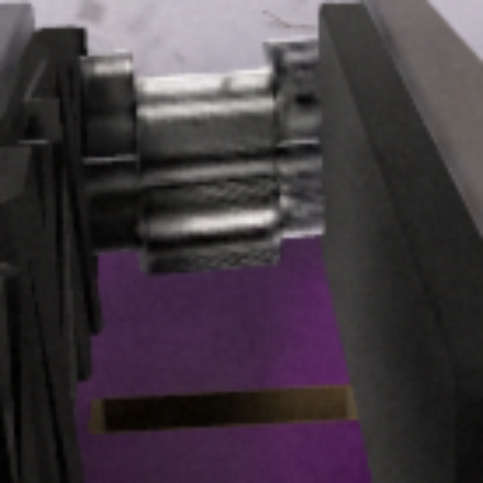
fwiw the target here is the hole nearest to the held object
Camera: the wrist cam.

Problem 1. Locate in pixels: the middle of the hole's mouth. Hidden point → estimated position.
[225, 408]
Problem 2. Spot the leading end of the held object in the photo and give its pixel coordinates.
[211, 268]
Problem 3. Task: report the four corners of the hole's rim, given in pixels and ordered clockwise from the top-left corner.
[102, 399], [347, 385], [353, 418], [98, 432]
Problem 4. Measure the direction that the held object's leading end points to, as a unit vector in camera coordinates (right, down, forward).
[0.03, 0.98, 0.22]
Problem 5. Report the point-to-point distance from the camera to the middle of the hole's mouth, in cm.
9.3 cm
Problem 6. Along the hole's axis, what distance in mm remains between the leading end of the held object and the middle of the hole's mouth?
12.1 mm
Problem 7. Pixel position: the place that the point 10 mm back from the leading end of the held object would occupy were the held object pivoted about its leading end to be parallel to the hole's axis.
[202, 137]
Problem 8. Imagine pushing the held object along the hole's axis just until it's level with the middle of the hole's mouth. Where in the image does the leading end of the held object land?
[221, 410]
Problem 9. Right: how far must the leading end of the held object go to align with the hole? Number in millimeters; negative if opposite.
0.3
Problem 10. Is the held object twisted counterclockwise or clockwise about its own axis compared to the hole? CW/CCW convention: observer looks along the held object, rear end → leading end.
counterclockwise
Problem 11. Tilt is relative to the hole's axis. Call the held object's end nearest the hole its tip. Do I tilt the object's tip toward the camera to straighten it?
No.
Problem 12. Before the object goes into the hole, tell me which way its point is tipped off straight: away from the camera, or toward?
Toward
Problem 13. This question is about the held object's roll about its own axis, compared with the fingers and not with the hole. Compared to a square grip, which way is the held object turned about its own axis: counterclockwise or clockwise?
counterclockwise
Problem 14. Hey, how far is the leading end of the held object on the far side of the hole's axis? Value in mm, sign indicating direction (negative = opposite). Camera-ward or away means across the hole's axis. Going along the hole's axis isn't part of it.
-0.2
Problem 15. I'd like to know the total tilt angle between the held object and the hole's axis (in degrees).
12.4
